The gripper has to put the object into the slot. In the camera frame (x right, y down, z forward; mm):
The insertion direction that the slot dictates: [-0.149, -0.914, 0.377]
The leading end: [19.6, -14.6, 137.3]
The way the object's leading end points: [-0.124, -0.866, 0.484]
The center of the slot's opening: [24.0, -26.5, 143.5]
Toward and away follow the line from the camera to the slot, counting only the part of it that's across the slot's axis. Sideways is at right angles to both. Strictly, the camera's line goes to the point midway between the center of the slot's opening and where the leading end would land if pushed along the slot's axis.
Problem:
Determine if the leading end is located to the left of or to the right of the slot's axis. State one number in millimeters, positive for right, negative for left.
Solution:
-6
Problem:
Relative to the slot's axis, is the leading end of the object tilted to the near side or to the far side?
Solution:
far side
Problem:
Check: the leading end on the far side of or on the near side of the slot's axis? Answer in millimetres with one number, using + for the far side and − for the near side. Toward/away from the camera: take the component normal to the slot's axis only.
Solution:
-3
